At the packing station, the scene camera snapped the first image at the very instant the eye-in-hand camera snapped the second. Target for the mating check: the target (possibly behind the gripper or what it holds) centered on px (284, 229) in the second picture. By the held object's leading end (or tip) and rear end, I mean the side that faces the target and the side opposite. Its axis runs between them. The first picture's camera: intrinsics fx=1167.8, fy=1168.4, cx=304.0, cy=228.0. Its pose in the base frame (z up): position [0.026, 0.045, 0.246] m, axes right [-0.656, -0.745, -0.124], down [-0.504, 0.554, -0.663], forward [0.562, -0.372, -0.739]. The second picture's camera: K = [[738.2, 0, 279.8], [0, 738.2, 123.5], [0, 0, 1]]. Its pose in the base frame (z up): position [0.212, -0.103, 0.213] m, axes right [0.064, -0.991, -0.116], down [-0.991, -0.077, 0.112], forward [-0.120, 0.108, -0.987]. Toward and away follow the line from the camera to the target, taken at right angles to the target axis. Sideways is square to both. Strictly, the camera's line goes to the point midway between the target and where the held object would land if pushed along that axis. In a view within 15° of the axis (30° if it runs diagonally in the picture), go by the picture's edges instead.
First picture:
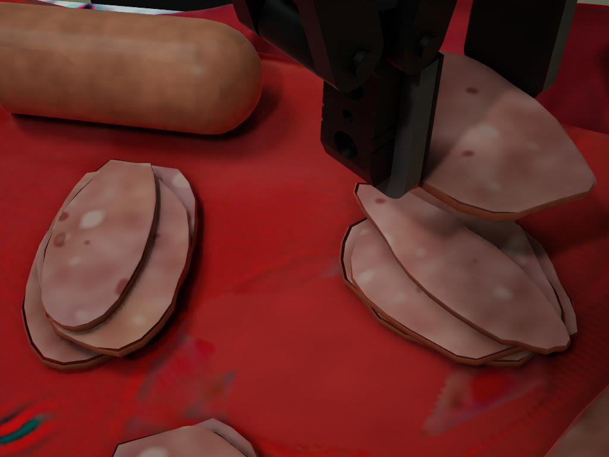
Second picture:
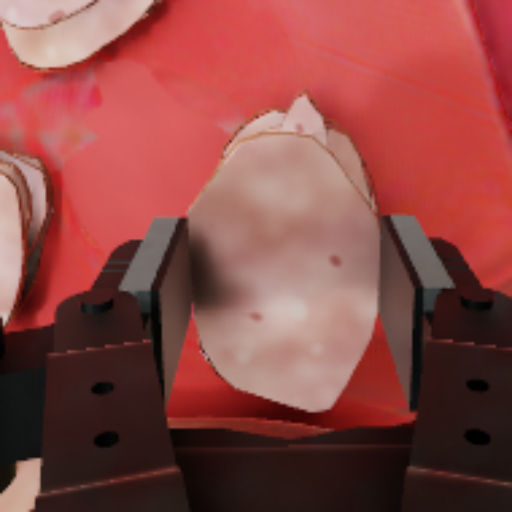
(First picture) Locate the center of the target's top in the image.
(450, 259)
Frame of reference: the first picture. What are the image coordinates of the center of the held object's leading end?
(454, 131)
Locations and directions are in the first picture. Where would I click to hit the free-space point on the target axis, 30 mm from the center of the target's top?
(446, 174)
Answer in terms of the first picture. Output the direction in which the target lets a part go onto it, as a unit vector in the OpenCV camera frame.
[0.12, 0.66, 0.74]
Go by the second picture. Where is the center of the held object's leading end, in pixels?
(283, 275)
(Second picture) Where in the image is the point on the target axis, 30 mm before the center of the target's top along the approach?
(270, 262)
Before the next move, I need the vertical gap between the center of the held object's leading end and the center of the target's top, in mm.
40.1
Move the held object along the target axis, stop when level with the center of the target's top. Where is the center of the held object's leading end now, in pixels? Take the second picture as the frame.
(300, 227)
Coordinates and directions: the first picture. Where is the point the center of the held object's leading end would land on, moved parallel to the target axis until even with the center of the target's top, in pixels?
(459, 248)
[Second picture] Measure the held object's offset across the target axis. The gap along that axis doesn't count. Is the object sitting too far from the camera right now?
No
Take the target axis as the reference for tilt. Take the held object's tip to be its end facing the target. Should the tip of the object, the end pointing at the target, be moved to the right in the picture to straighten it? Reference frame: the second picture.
Yes
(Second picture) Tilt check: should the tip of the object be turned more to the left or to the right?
right
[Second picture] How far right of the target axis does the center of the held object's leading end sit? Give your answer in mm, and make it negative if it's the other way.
3.6
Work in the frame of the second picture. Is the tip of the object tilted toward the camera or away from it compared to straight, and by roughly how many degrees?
Toward the camera, 6°
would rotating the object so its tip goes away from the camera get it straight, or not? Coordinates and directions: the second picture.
yes
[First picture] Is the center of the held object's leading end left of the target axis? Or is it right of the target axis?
right
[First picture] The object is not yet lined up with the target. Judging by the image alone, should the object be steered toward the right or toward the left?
Toward the left
